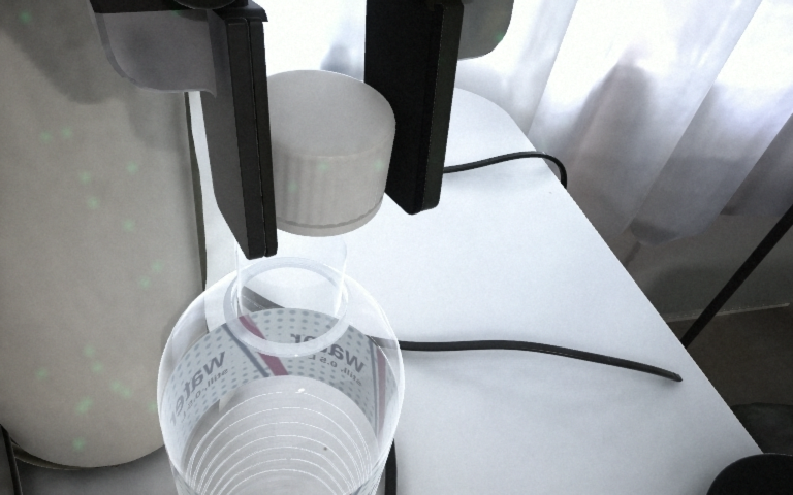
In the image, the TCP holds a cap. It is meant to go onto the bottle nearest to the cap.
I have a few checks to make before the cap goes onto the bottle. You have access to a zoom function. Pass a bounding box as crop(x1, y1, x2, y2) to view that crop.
crop(140, 20, 450, 330)
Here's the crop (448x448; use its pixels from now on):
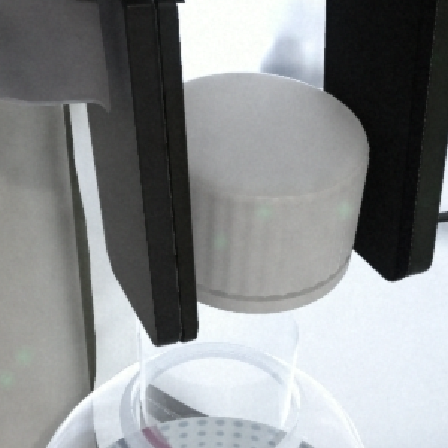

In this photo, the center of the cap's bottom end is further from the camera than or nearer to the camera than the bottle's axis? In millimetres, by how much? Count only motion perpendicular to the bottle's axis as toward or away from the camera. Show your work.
Lower end at [251, 240], bottle at [221, 328]
Gap along the axis ≈ 11.9 mm
Pushed straight on, it lands at [246, 305]
Its miss has a component of 24.8 px further from the camera
Scale that way ≈ 4.69 px/mm
Offset = 24.8 / 4.69 = 5.3 mm
So: further, 5.3 mm

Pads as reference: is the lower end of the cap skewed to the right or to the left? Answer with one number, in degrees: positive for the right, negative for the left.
0

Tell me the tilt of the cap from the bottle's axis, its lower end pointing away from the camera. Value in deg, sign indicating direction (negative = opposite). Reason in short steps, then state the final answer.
If it were straight, the cap would be seen about 53° from end-on
It's seen about 49° from end-on
Its back end leans 53 - 49 = 4° nearer to the camera, so its lower end points further from the camera
So: +4

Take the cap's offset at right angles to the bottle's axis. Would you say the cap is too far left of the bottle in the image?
No

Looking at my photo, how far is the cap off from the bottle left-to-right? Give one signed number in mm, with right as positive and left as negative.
+3.4 mm
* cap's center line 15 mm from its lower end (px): [258, 148]
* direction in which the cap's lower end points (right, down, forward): [-0.17, 0.67, 0.72]
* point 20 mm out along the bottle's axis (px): [226, 211]
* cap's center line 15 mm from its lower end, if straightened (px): [258, 143]
